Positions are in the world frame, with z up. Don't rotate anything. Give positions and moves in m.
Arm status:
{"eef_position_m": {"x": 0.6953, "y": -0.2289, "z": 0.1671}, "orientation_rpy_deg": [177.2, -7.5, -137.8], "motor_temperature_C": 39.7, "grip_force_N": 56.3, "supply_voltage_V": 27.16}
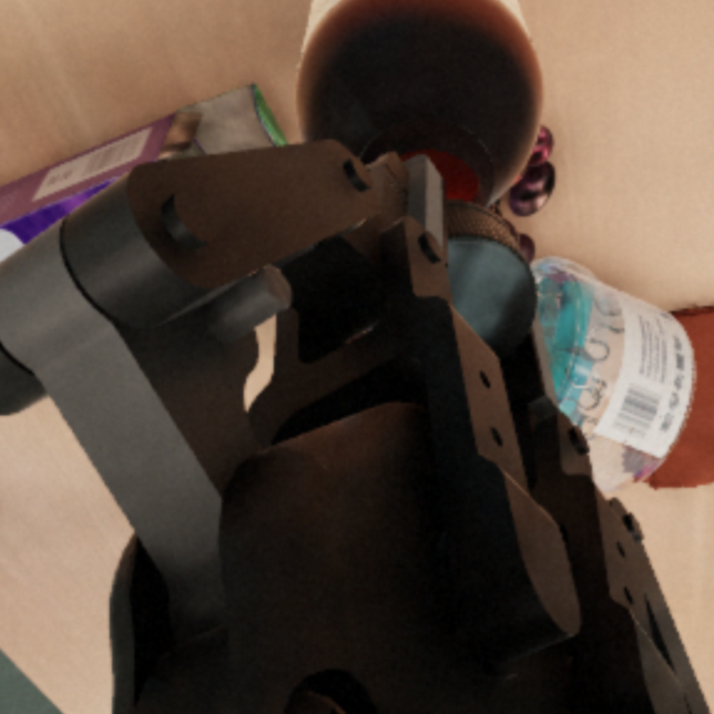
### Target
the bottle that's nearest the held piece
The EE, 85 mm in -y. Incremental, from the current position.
{"x": 0.0000, "y": -0.0850, "z": 0.0000}
